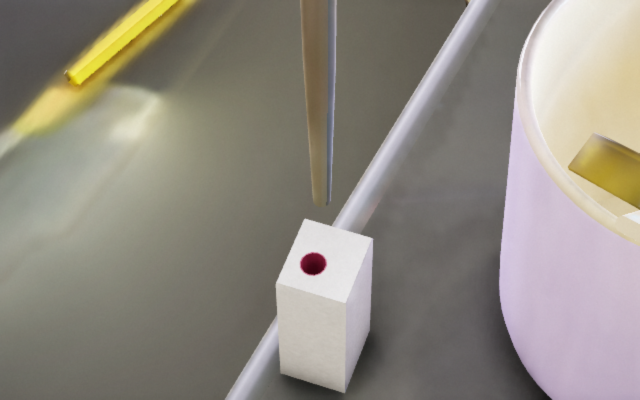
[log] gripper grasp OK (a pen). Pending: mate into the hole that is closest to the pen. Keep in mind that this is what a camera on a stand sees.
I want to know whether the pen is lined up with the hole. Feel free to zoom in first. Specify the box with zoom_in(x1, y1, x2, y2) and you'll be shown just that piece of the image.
zoom_in(190, 110, 480, 400)
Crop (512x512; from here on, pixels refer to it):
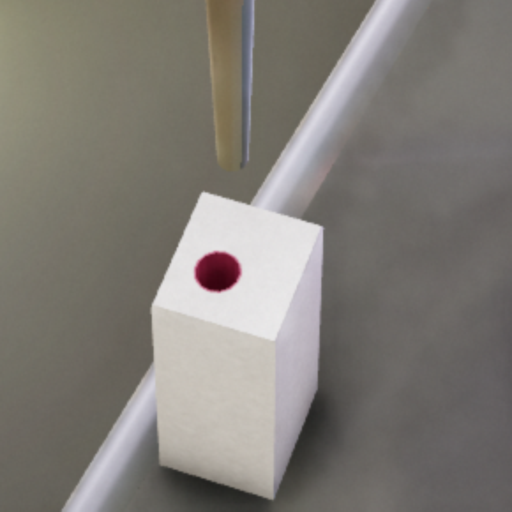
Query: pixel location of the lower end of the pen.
[232, 163]
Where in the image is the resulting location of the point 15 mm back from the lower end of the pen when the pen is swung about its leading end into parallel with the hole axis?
[232, 89]
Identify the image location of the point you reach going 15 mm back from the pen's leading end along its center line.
[231, 89]
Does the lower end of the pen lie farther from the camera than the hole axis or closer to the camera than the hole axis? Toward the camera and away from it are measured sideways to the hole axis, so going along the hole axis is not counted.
closer
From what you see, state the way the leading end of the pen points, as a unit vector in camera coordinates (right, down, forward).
[0.01, 0.58, 0.81]
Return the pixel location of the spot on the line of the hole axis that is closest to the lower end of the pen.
[215, 123]
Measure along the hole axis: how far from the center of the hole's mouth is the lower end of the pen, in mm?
33.6 mm
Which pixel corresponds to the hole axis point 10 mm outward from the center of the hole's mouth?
[217, 230]
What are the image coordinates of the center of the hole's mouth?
[217, 271]
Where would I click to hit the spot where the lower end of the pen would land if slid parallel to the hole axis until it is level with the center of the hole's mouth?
[234, 309]
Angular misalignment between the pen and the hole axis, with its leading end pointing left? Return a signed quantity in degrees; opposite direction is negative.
-0.3
